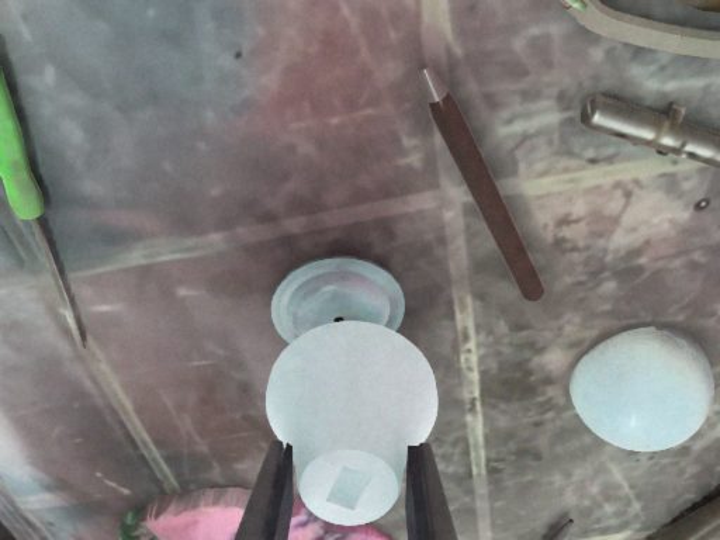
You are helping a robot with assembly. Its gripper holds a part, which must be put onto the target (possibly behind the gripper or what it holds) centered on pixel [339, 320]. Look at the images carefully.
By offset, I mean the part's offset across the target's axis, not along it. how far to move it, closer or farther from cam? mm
closer, 8 mm
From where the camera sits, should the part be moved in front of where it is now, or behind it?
in front
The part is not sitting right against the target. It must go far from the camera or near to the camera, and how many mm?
Near to the camera, by 8 mm.
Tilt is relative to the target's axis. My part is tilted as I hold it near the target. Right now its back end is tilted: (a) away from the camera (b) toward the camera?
b
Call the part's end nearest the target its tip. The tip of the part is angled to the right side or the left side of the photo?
It is angled to the right side.
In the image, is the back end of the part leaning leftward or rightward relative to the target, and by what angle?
Leftward, 3.9°
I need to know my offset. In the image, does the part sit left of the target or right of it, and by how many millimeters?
Right of it, 3 mm
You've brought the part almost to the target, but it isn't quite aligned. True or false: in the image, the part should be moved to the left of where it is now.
True
